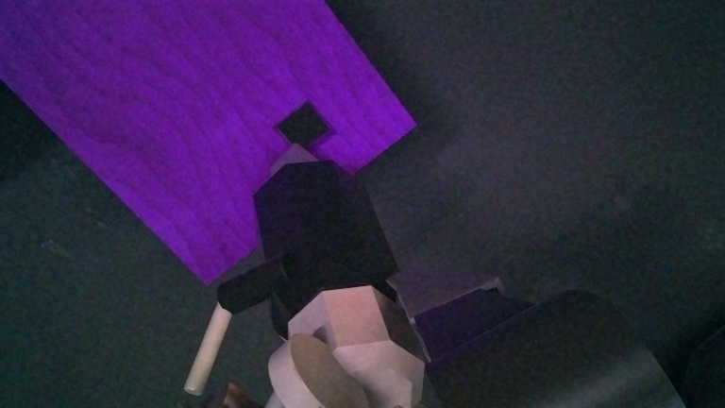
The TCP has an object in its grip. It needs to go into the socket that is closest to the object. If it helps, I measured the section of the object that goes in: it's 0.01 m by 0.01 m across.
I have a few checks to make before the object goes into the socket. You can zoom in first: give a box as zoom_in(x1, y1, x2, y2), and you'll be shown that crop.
zoom_in(190, 70, 380, 260)
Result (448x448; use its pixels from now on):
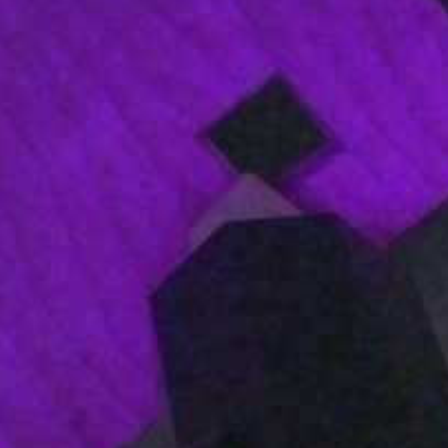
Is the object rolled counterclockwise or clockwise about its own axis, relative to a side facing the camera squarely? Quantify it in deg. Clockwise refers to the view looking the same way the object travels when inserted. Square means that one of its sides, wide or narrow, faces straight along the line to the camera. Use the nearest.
counterclockwise, 32°
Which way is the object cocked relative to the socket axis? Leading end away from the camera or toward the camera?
toward
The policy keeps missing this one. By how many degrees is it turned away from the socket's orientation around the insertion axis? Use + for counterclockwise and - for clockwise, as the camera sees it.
9°
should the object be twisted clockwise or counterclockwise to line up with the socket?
clockwise
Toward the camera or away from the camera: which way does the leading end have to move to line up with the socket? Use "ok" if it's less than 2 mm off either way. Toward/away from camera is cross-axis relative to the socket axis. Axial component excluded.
toward
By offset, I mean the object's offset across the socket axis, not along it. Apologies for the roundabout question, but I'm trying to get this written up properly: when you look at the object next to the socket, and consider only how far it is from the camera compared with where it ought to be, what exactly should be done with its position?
Move it closer to the camera
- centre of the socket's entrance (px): (269, 145)
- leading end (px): (246, 210)
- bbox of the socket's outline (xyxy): [195, 72, 342, 215]
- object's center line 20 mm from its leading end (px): (274, 307)
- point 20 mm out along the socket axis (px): (289, 203)
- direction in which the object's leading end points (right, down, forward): [-0.21, -0.53, 0.82]
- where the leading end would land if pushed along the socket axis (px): (243, 200)
